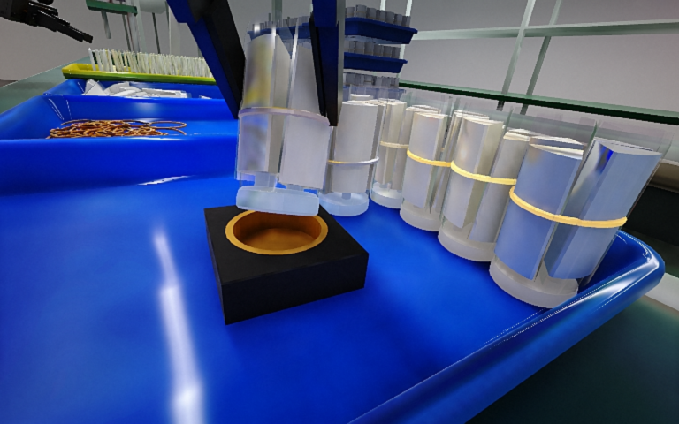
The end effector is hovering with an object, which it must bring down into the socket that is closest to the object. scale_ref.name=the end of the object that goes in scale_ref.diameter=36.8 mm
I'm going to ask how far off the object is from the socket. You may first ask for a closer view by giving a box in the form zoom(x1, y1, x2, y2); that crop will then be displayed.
zoom(120, 0, 500, 380)
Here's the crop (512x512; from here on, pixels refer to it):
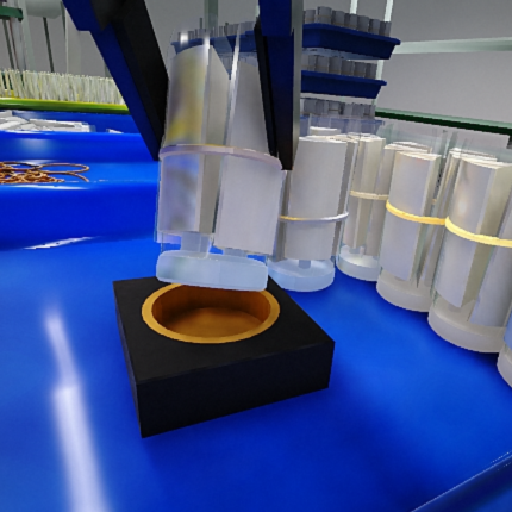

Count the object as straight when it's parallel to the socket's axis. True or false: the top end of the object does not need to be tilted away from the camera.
True

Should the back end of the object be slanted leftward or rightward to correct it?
It should be slanted leftward.

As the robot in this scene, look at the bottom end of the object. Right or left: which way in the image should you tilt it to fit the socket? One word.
right

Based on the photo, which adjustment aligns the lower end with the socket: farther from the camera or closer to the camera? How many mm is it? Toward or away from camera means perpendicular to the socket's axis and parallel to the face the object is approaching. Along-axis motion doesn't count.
Closer, 0.4 mm
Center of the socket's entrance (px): [212, 305]
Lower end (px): [212, 285]
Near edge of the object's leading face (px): [214, 288]
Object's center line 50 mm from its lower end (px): [227, 136]
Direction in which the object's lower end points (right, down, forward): [-0.11, 0.99, 0.02]
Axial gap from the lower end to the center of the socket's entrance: 7.7 mm
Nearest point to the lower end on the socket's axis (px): [212, 285]
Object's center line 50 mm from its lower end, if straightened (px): [212, 127]
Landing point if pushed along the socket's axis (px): [212, 305]
